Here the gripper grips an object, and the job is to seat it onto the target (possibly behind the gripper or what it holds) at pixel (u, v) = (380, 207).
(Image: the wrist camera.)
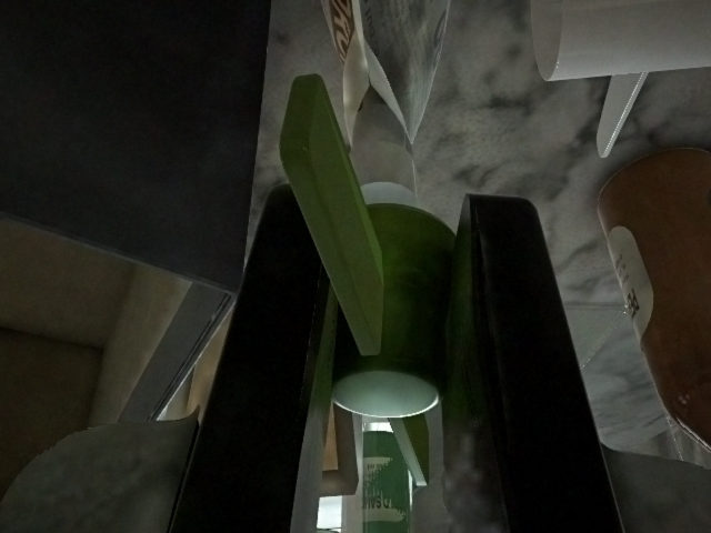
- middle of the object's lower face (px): (387, 242)
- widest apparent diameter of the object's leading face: 140 px
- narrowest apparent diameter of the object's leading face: 89 px
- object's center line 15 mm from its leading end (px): (383, 348)
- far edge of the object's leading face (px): (389, 283)
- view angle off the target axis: 49.1°
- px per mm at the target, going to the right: 7.5
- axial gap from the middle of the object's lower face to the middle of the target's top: 0.74 cm
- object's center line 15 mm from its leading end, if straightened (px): (392, 351)
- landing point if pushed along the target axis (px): (385, 196)
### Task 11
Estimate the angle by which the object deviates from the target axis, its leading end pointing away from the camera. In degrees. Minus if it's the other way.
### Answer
2.4
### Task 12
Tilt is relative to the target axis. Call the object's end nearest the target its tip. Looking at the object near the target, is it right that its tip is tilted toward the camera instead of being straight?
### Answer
No
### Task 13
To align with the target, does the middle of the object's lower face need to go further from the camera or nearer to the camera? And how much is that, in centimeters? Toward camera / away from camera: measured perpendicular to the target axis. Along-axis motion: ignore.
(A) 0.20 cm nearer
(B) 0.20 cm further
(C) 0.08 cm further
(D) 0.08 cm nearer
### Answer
B
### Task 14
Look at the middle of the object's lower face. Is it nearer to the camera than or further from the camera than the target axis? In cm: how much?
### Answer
0.20 cm nearer
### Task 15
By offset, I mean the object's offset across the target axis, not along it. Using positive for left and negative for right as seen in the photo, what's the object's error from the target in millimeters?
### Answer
-0.7 mm
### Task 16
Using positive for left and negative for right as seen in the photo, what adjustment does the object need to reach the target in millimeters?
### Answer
+0.7 mm
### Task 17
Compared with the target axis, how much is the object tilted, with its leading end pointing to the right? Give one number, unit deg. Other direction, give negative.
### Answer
4.0
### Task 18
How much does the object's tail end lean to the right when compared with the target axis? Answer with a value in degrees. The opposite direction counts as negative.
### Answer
-4.0
